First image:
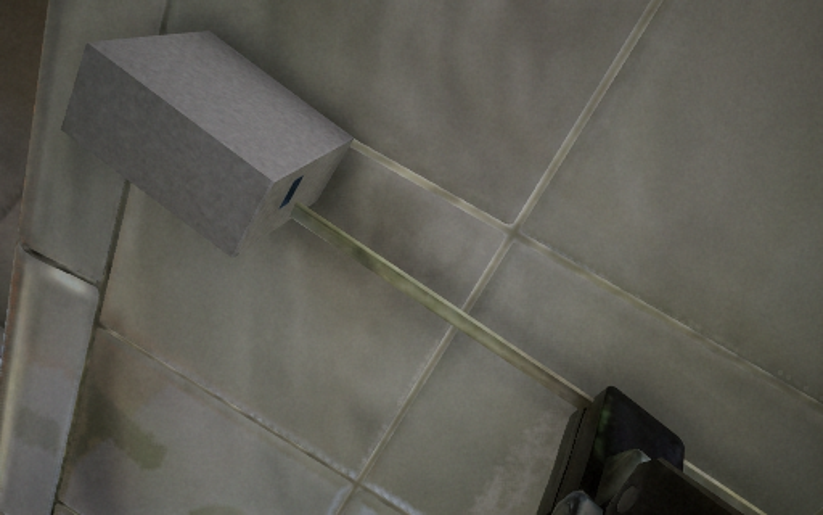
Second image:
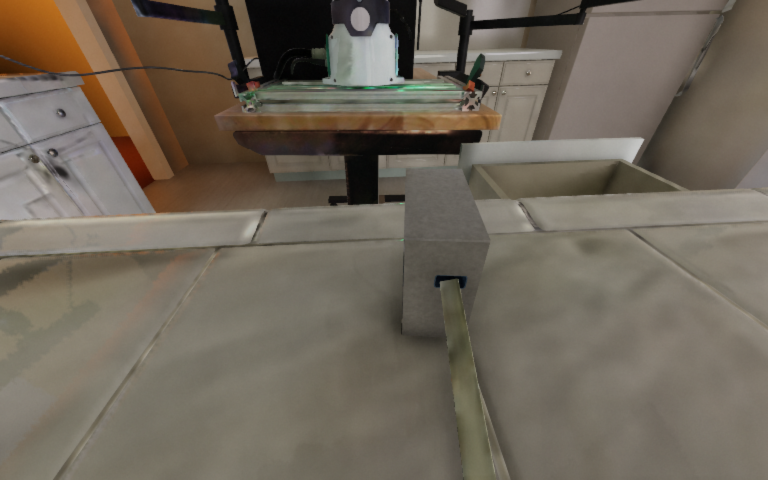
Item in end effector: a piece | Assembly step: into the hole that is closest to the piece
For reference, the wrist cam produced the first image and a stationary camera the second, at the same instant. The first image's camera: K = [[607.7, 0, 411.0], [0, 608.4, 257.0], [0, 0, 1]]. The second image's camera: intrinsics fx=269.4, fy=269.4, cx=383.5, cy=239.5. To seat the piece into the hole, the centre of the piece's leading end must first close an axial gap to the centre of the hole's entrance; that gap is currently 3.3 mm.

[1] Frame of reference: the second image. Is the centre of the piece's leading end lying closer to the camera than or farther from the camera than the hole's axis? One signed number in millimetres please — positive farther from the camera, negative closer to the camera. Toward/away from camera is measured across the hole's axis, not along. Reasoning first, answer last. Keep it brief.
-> The second image: leading end at [449, 281], hole at [450, 281]
The first image: leading end at [293, 208], hole at [291, 192]
Let g be the gap along the axis, d the offset away from the second image's camera, and s the offset to the right in the second image
s ≈ -0.3 mm
In the second image it looks -0.2 mm out along the axis: 0.72 g + 0.69 d = -0.2
In the first image it looks 2.7 mm out along the axis: 0.97 g + 0.16 d - 0.16 s = 2.7
Solving: g = 3.4 mm, d = -3.8 mm
So: -3.8
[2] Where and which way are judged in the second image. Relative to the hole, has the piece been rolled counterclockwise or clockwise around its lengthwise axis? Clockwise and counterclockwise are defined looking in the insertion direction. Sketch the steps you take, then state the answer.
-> Across its leading end, its midline runs from [439, 283] to [458, 279]
Matched to the hole, that would run from [439, 281] to [458, 281]
So it's rolled about 18° counterclockwise
So: Counterclockwise
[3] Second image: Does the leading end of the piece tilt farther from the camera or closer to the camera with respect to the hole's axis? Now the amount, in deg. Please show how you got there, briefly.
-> If it were straight, the piece would be seen about 46° from end-on
It's seen about 51° from end-on
Its rear end leans 51 - 46 = 5° farther from the camera, so its leading end points closer to the camera
So: Closer, 5°
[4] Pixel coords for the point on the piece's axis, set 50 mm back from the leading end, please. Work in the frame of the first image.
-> [470, 327]
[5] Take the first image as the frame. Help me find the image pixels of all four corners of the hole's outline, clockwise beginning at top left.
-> [294, 180], [304, 175], [288, 202], [278, 209]
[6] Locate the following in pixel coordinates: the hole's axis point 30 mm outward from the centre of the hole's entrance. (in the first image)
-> [392, 267]
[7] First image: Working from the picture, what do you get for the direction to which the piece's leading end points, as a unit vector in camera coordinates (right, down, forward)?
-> [-0.83, -0.56, -0.05]
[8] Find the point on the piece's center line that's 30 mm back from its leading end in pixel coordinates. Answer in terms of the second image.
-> [467, 399]
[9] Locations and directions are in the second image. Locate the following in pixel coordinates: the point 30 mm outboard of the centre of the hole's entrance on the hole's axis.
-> [467, 385]
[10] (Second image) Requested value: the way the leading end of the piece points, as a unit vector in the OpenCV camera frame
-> [0.06, -0.66, 0.75]
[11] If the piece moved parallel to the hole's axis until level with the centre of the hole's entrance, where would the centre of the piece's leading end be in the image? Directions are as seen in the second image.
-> [447, 273]
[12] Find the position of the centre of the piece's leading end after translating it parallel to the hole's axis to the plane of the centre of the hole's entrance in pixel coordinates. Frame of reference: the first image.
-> [282, 200]
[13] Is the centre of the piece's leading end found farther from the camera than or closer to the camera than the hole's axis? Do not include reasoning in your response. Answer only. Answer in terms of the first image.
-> Closer
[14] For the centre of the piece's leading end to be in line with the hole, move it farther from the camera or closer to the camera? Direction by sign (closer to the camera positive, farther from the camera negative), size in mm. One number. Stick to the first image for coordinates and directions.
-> -2.4
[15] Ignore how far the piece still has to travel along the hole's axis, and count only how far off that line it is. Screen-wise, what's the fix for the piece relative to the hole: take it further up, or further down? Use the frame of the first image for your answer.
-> Take it further up on the screen.
